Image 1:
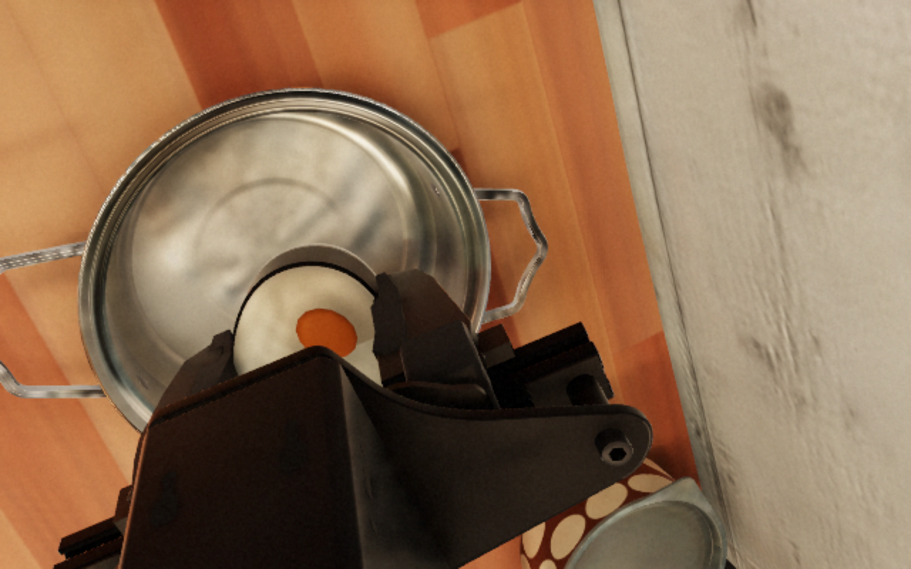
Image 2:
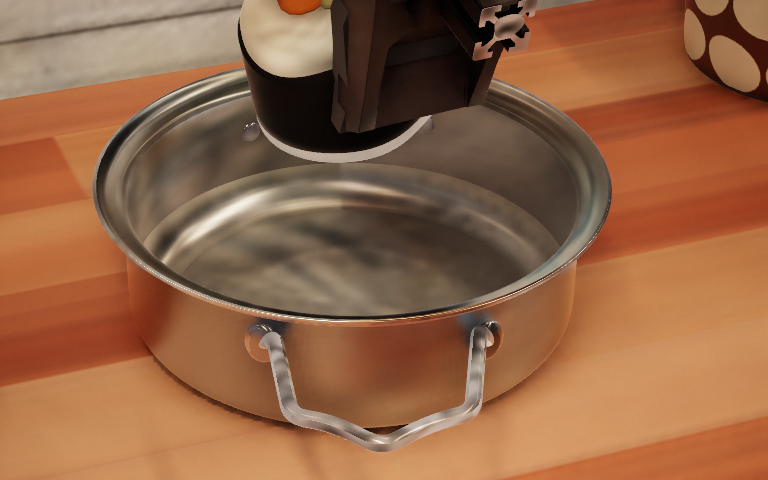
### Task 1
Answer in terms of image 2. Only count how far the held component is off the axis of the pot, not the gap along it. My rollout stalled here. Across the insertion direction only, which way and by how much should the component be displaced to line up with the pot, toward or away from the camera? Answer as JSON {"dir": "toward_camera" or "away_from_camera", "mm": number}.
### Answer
{"dir": "toward_camera", "mm": 1.5}
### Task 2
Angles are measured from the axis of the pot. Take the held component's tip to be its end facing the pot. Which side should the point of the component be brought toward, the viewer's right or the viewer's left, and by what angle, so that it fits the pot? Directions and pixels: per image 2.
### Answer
The viewer's left, 8°
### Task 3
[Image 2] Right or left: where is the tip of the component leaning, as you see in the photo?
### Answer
right
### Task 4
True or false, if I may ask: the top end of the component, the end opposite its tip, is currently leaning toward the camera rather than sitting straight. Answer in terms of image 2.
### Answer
True
